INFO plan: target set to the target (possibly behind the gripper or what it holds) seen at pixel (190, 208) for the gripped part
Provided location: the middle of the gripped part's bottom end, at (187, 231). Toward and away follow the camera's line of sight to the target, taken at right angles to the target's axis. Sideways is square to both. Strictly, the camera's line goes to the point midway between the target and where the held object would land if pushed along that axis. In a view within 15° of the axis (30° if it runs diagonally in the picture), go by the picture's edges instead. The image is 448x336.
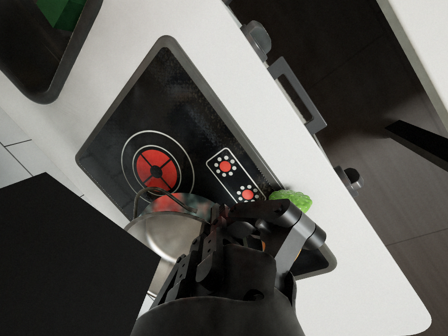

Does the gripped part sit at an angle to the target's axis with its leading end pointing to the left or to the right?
left
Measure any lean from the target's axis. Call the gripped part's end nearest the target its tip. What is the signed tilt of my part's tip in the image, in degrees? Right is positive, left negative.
-9°
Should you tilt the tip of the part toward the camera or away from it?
toward
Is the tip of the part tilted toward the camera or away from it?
away
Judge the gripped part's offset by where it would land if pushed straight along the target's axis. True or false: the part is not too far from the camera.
False
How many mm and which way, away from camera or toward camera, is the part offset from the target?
20.1 mm away from the camera.
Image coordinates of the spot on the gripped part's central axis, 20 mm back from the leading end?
(184, 243)
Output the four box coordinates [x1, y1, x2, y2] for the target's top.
[77, 42, 331, 300]
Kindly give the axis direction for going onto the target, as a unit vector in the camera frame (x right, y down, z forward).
[0.34, -0.46, 0.82]
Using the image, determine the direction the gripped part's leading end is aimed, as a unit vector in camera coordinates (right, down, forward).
[0.17, -0.47, 0.87]
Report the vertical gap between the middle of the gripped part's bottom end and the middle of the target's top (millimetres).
14.1
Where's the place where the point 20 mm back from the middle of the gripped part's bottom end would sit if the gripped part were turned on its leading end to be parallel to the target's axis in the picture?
(181, 243)
